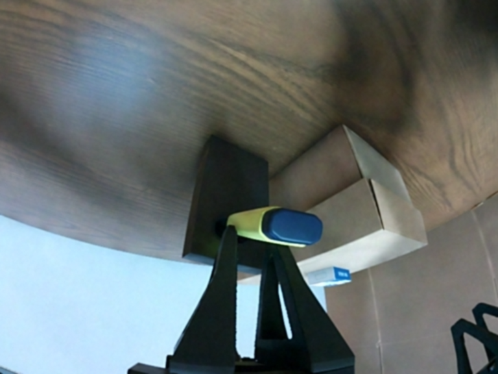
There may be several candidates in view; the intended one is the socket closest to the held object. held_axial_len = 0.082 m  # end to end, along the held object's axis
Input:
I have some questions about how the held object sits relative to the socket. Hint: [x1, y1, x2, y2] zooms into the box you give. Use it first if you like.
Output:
[170, 130, 350, 310]
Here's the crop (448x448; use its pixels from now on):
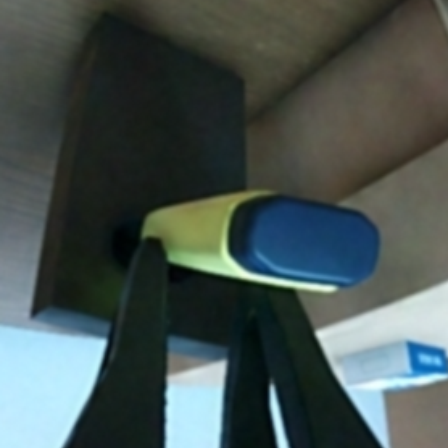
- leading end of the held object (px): [186, 238]
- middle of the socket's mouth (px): [154, 251]
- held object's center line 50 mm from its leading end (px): [243, 240]
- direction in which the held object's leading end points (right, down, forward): [-0.23, 0.15, 0.96]
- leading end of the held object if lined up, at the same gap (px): [175, 238]
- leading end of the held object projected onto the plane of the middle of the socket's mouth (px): [165, 250]

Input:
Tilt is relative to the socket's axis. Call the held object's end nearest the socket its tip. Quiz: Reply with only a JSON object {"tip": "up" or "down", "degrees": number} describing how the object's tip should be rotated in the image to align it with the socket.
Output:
{"tip": "down", "degrees": 6}

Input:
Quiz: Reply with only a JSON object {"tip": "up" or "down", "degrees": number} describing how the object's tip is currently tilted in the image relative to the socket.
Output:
{"tip": "up", "degrees": 6}

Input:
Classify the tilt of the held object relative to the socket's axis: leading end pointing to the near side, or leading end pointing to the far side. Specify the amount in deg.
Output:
far side, 30°

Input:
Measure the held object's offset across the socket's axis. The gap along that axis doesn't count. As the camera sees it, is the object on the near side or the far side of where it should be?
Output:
the far side

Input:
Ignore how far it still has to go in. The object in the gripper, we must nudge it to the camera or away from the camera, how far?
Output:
To the camera, 3.3 mm.
